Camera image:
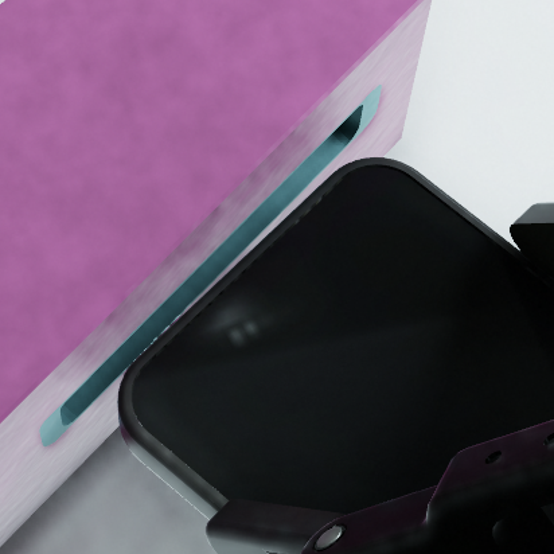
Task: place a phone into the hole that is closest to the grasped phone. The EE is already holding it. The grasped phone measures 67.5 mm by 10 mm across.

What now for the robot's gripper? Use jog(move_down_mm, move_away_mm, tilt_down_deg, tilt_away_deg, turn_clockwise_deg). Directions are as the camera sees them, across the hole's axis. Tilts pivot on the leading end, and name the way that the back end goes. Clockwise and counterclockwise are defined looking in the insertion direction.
jog(1.0, 1.4, 2, 6, -7)
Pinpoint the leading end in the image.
(235, 275)
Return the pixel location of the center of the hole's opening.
(214, 265)
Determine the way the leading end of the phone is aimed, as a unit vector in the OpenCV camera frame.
[-0.75, -0.61, 0.26]
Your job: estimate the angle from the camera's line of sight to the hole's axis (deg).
78°
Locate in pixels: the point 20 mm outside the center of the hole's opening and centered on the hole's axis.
(304, 345)
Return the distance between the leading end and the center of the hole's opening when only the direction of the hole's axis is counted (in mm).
3.9 mm
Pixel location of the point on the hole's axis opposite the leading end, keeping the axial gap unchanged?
(232, 280)
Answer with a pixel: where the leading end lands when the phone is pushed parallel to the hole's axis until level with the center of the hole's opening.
(217, 259)
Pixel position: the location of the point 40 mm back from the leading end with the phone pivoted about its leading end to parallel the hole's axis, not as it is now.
(417, 437)
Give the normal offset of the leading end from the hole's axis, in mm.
1.7 mm
